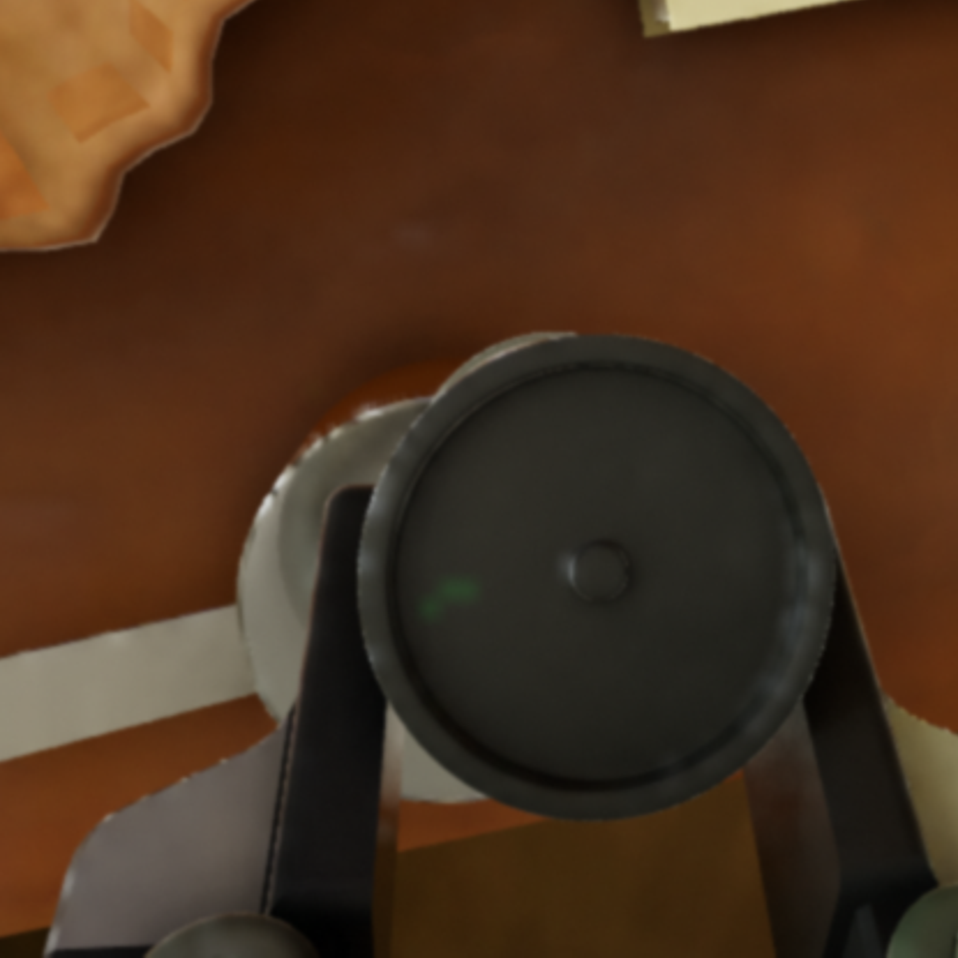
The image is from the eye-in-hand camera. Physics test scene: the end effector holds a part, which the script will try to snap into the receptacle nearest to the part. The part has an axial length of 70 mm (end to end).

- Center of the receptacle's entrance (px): (452, 602)
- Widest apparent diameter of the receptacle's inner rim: 418 px
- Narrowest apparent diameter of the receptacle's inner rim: 393 px
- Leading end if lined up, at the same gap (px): (448, 644)
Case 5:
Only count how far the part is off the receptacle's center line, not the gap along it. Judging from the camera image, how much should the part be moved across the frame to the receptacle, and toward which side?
12.2 mm toward the left
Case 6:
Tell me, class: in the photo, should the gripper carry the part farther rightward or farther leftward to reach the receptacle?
It should carry it farther leftward.
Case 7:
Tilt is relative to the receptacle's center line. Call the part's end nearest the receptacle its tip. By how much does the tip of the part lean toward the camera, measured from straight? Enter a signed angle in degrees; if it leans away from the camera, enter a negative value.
-12°
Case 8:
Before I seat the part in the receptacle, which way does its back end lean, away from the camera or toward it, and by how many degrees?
Toward the camera, by 12 degrees.
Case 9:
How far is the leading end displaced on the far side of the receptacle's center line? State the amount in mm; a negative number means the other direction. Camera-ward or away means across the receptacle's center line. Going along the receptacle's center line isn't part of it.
-20.6
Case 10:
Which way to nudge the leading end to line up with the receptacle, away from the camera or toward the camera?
Away
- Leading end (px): (552, 473)
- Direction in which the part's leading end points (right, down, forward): [-0.10, 0.09, 0.99]
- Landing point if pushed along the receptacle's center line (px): (549, 443)
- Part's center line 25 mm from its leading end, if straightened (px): (562, 548)
